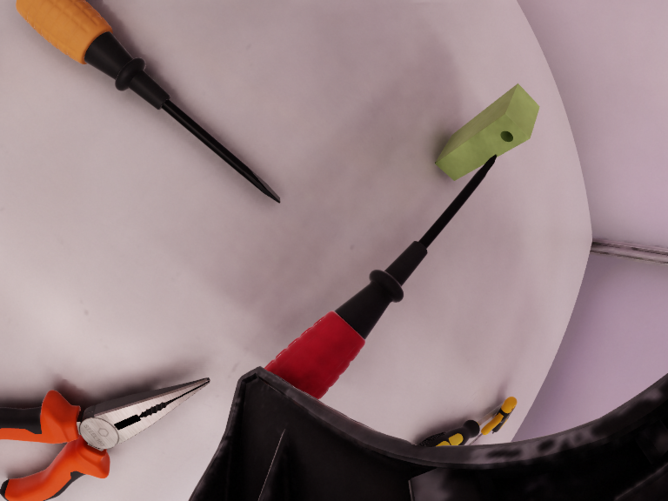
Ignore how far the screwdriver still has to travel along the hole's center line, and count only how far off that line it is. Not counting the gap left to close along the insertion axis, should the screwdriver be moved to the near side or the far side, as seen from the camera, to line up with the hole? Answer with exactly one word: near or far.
near

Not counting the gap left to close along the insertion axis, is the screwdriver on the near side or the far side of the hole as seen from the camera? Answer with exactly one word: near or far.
far

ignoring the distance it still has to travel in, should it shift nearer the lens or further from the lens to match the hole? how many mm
nearer the lens, 4.0 mm

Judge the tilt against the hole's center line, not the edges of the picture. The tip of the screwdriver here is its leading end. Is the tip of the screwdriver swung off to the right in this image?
Yes.

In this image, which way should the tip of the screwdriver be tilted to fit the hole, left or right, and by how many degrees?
Left, 9 degrees

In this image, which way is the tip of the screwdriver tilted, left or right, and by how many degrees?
Right, 9 degrees

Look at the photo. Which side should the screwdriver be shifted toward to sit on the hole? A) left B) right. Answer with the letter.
B

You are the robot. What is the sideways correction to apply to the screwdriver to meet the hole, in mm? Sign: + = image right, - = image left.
+1.4 mm

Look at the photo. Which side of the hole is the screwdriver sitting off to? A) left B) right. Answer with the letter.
A
